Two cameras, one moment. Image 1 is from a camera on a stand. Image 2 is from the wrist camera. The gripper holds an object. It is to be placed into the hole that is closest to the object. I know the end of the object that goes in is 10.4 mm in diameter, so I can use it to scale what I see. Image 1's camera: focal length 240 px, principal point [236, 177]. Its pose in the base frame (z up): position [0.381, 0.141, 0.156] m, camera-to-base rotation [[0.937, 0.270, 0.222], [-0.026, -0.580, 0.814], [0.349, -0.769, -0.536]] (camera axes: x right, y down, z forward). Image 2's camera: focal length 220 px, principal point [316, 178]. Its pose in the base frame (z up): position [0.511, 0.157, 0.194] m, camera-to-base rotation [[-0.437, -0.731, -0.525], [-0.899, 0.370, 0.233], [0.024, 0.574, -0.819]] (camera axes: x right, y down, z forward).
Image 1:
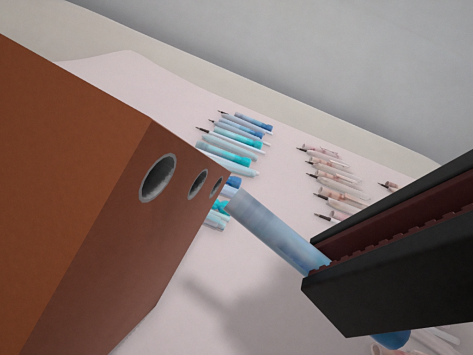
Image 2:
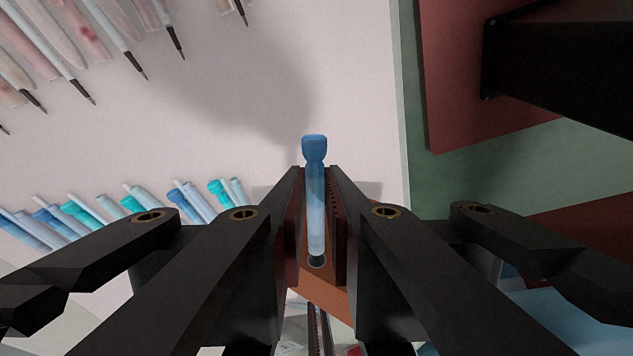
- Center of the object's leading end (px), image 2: [316, 250]
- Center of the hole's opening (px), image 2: [316, 259]
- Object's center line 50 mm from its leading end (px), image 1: [339, 286]
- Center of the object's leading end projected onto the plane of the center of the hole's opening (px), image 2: [316, 262]
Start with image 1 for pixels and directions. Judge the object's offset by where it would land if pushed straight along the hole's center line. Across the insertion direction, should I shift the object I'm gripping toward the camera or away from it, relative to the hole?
I should shift it away from the camera.
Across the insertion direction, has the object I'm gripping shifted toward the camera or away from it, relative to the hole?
It has shifted toward the camera.
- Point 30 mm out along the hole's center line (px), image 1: [267, 225]
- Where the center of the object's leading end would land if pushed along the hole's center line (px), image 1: [199, 179]
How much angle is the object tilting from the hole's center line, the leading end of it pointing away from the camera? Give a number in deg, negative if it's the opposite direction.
-7
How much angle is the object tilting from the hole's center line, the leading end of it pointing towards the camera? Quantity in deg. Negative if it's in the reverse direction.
+7
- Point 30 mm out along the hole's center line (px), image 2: [315, 230]
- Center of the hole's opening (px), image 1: [198, 184]
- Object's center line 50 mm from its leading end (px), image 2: [314, 180]
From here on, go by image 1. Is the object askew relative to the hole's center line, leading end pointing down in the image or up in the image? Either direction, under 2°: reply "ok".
Up
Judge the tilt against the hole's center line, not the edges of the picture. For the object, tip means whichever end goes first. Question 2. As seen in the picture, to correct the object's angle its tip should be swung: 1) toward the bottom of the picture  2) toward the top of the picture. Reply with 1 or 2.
1
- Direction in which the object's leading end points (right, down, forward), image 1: [-0.77, -0.63, 0.04]
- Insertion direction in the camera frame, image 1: [-0.86, -0.49, 0.14]
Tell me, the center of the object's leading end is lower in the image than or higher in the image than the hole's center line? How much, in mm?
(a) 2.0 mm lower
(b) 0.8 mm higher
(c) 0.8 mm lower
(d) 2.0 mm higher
d
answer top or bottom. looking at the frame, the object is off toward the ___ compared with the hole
top
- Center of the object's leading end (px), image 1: [231, 197]
